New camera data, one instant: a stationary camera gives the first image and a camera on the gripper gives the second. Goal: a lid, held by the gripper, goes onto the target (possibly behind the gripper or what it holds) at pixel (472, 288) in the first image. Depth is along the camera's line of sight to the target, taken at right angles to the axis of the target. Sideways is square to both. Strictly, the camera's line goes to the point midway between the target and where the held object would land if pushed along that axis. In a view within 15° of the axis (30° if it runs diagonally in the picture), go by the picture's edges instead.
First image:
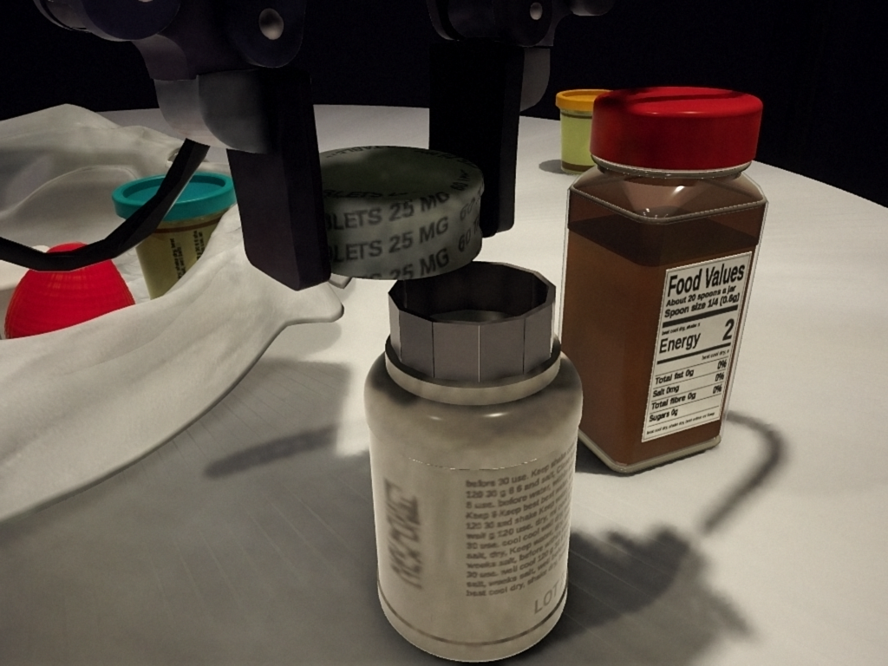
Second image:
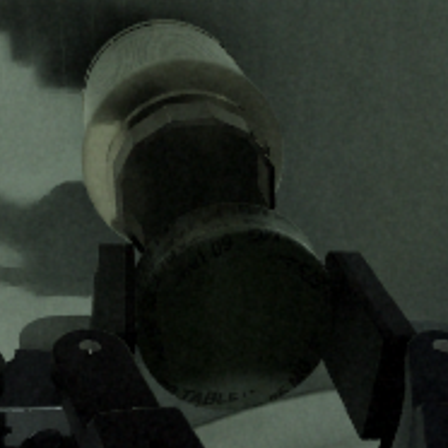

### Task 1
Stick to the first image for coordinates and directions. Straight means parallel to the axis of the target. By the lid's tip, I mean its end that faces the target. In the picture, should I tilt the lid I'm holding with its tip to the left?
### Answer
No

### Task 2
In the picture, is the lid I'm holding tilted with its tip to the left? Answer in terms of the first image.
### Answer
Yes

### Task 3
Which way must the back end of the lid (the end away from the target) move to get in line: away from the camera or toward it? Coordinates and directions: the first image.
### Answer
Away from the camera

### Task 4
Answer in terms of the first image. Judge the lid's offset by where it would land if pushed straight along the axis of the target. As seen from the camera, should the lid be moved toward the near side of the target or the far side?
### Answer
near

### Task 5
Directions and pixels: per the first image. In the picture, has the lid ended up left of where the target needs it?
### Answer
Yes

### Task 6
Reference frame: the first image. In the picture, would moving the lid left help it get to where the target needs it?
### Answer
No

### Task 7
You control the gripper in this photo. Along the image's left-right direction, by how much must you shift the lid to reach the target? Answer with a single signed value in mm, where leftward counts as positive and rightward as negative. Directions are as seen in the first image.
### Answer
-17 mm
